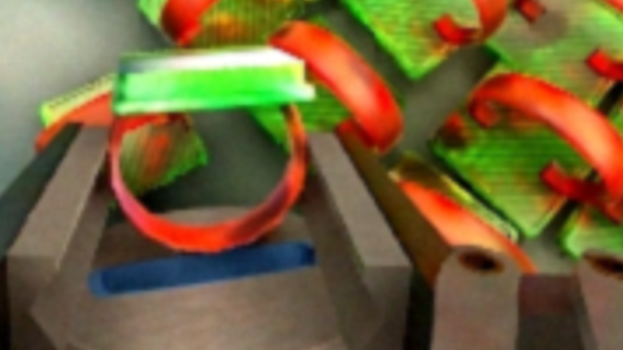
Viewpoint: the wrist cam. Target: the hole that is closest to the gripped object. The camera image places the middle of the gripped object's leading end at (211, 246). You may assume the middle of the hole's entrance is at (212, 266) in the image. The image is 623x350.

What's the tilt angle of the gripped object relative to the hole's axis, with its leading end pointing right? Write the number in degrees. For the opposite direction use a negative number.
0
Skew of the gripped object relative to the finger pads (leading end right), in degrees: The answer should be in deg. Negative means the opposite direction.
+4
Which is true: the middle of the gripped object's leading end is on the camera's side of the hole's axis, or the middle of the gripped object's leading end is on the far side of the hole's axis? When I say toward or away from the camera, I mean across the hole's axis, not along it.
far side
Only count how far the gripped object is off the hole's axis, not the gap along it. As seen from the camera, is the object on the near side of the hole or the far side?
far
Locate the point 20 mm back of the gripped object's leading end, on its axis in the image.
(207, 169)
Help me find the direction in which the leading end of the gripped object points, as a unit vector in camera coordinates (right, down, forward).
[0.05, 0.99, 0.12]
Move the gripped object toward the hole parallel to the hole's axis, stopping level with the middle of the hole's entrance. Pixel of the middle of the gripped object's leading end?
(211, 254)
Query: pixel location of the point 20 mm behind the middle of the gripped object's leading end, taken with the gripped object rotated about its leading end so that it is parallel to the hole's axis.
(208, 168)
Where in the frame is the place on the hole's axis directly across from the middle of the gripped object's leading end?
(211, 256)
